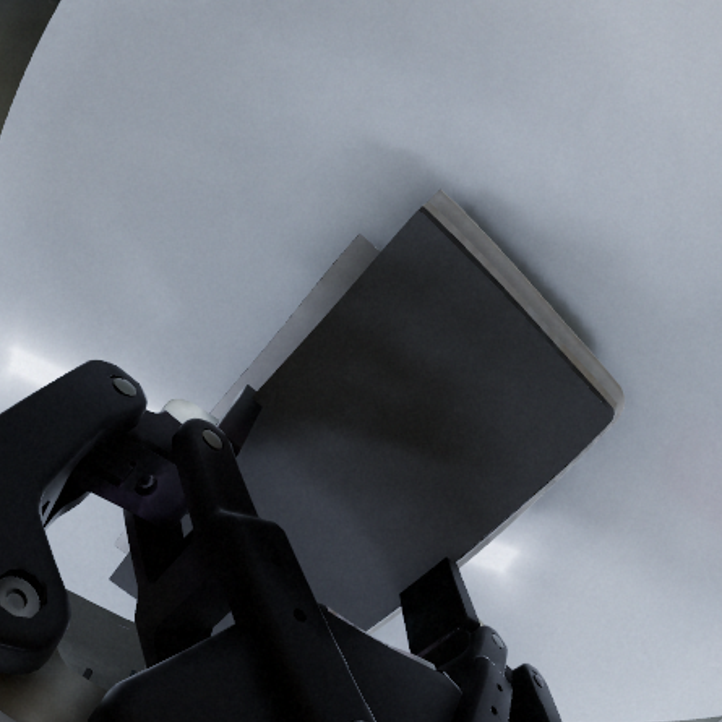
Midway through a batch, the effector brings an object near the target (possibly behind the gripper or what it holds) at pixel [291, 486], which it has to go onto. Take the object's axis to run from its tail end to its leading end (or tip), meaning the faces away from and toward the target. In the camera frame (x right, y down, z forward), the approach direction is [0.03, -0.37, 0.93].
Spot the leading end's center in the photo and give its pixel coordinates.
(362, 490)
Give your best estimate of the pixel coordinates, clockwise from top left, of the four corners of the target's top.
(363, 226), (533, 395), (252, 640), (111, 546)
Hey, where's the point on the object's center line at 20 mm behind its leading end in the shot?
(364, 523)
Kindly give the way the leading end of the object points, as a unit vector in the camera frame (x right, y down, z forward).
[0.00, -0.36, 0.93]
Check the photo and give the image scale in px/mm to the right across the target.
2.6
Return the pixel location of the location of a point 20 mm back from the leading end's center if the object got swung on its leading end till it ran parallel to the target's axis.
(363, 523)
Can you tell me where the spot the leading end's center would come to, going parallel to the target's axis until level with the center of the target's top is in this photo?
(361, 470)
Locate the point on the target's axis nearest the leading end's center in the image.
(285, 507)
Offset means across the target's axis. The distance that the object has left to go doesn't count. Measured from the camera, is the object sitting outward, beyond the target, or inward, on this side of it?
Inward
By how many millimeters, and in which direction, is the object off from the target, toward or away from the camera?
10.6 mm toward the camera
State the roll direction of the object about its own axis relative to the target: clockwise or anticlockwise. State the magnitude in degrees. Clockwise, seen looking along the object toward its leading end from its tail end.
0°
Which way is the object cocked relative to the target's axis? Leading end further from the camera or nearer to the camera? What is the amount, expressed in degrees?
Further, 1°
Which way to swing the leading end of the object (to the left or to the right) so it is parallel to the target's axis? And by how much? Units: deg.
Right, 1°
